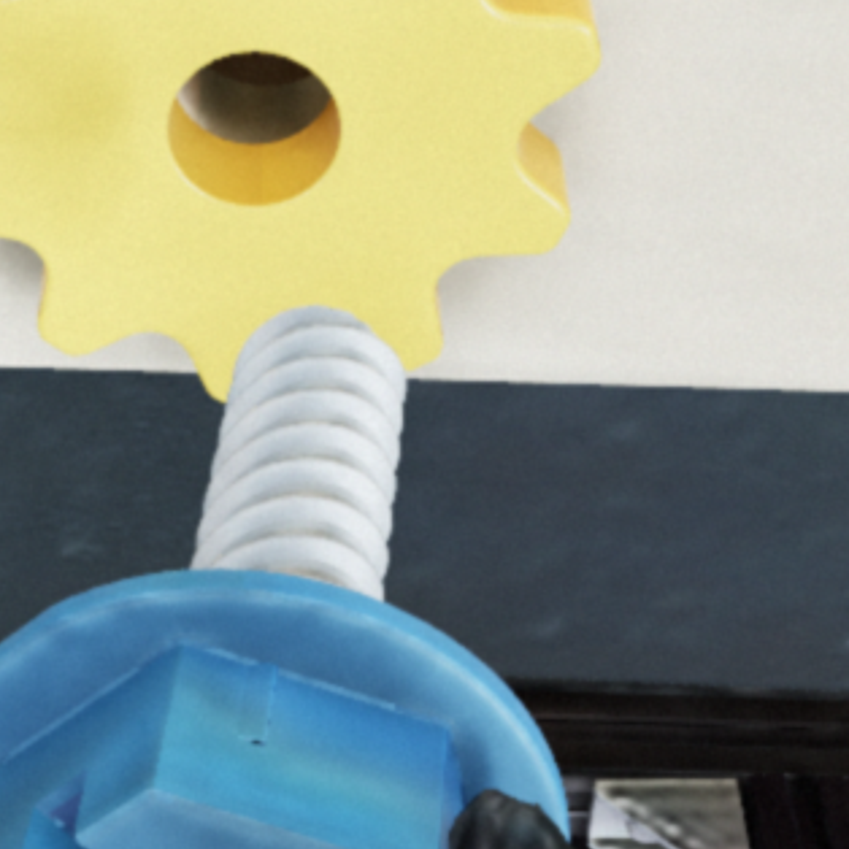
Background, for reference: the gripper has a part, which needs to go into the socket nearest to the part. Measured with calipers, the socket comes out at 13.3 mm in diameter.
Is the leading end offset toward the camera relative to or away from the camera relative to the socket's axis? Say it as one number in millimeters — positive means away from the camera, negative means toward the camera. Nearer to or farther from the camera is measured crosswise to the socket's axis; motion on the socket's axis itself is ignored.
1.2
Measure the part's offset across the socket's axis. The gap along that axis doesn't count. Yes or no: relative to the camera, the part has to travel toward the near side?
Yes
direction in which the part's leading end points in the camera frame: [0.12, -0.66, 0.74]
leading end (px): (312, 374)
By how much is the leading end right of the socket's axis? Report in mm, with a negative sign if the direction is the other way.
4.1
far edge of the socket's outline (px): (255, 207)
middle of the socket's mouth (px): (254, 131)
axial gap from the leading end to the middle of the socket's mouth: 28.9 mm
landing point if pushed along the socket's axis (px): (306, 144)
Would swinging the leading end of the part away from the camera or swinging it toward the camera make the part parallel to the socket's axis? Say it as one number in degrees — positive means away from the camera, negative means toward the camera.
-7
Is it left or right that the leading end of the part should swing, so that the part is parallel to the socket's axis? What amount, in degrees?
left, 6°
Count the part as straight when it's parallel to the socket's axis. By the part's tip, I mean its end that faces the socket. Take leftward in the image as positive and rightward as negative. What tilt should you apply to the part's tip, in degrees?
6°
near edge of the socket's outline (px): (252, 52)
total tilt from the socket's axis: 9°
